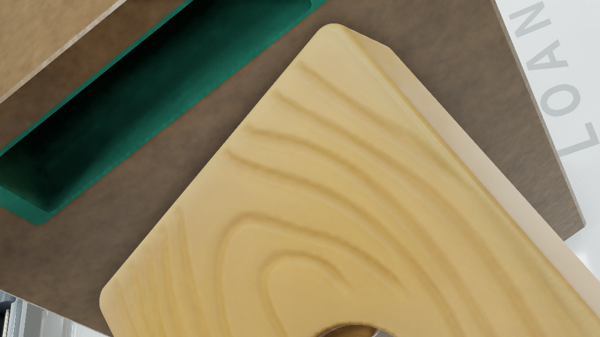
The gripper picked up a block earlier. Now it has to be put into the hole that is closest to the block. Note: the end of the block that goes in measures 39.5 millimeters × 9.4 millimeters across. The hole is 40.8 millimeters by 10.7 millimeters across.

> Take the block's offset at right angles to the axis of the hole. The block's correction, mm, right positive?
-4 mm

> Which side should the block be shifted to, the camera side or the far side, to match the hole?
The camera side, 1 mm.

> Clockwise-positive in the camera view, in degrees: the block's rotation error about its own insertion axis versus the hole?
-18°

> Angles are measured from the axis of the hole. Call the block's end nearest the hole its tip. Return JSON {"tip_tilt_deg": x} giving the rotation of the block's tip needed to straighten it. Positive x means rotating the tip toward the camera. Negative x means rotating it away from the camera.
{"tip_tilt_deg": -13}

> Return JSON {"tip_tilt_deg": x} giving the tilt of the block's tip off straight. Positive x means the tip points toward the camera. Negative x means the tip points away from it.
{"tip_tilt_deg": 13}

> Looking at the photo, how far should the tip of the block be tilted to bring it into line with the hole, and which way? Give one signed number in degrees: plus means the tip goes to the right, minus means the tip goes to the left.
7°

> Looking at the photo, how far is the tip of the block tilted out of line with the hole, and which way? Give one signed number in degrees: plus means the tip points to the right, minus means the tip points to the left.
-7°
